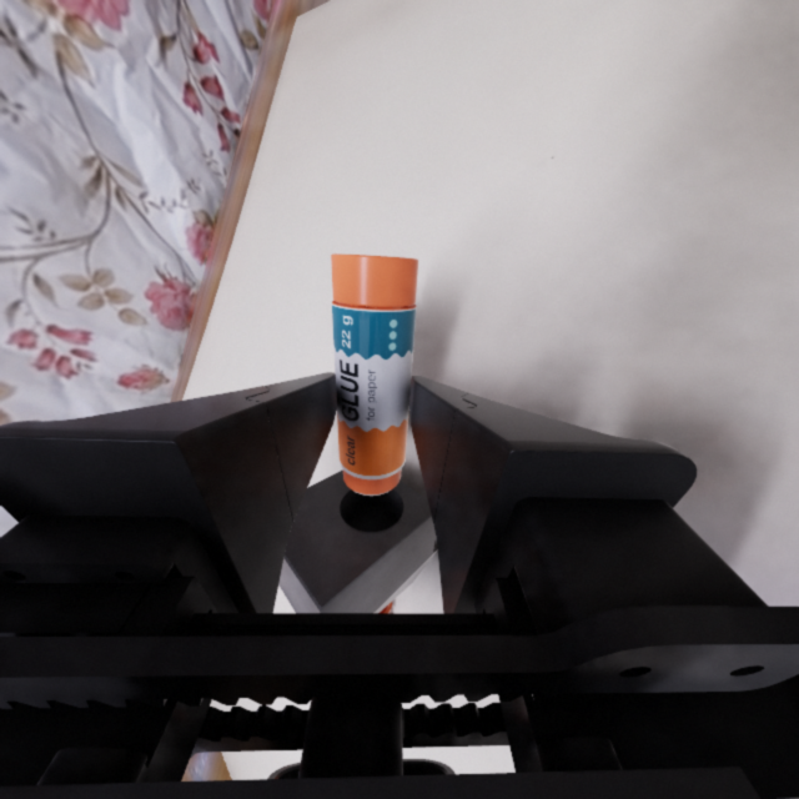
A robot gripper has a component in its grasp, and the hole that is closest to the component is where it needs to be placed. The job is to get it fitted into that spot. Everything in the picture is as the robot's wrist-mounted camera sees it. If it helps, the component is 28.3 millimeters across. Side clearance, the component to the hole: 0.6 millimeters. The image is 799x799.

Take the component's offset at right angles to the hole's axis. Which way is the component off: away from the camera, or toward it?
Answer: away
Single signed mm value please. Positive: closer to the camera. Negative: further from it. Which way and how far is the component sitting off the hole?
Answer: -2.0
